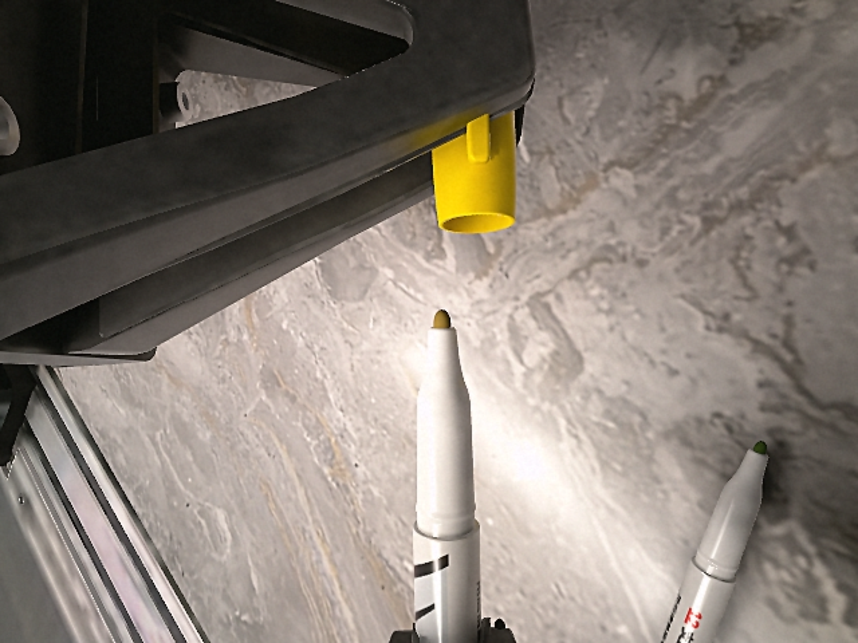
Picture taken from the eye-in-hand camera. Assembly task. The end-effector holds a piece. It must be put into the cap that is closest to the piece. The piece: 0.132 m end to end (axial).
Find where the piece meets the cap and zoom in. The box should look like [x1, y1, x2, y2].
[210, 200, 590, 580]
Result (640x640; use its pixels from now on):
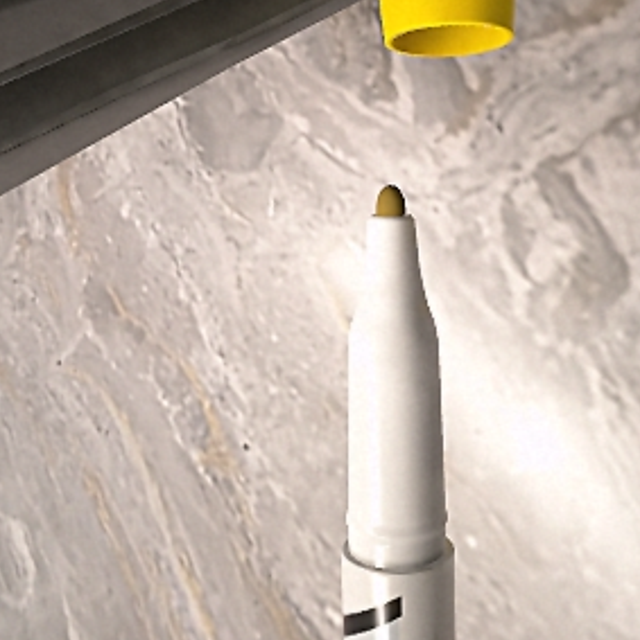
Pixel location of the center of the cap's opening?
(449, 41)
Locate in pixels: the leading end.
(390, 184)
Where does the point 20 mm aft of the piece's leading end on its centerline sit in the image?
(394, 411)
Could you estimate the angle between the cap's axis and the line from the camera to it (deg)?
75°
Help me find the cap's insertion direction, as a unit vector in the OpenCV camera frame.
[-0.04, -0.99, 0.10]
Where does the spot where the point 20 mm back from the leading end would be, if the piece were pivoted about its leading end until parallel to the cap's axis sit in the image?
(399, 421)
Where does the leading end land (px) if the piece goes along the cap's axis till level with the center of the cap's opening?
(385, 52)
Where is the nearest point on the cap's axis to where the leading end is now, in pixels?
(455, 177)
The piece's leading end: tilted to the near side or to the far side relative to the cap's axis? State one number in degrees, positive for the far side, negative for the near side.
-11
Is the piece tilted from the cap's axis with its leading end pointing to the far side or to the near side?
Near side
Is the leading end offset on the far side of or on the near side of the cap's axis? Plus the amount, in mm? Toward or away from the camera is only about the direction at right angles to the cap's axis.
Far side, 2.8 mm
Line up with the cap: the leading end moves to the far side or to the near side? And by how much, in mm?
Near side, 2.8 mm
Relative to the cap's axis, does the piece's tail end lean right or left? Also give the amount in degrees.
Left, 1°
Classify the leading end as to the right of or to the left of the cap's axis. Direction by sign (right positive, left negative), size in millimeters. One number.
-5.5
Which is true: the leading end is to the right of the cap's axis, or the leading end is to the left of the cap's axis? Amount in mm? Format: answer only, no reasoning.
Left, 5.5 mm
